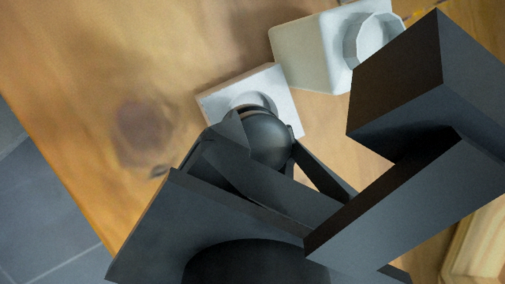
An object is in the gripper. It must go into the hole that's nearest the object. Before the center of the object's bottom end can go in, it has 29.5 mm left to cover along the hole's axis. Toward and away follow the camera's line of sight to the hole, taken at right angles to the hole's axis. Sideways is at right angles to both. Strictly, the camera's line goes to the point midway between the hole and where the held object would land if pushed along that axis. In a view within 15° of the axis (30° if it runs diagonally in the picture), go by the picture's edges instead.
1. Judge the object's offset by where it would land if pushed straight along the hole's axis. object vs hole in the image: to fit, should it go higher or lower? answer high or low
high

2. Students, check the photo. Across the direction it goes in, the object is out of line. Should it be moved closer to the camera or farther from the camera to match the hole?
Farther

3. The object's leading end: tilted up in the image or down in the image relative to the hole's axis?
Up

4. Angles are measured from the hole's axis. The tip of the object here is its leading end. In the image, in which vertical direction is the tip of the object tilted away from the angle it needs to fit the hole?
Up

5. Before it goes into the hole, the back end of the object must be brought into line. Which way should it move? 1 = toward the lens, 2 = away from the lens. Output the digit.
2

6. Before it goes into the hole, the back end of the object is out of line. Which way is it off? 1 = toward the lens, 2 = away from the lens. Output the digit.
1

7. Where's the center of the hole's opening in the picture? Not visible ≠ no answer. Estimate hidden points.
x=252, y=118

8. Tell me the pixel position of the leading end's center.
x=249, y=133

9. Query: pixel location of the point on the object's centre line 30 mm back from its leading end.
x=259, y=146

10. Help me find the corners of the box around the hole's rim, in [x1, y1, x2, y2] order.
[224, 90, 278, 145]

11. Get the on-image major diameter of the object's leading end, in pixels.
61 px

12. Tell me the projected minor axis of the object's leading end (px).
58 px

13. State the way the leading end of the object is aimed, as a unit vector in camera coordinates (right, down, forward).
[-0.22, -0.30, 0.93]

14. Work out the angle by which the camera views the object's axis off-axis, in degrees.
20.3 degrees

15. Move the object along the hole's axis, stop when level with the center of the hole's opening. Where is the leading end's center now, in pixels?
x=237, y=125

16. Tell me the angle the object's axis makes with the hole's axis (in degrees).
6.7 degrees
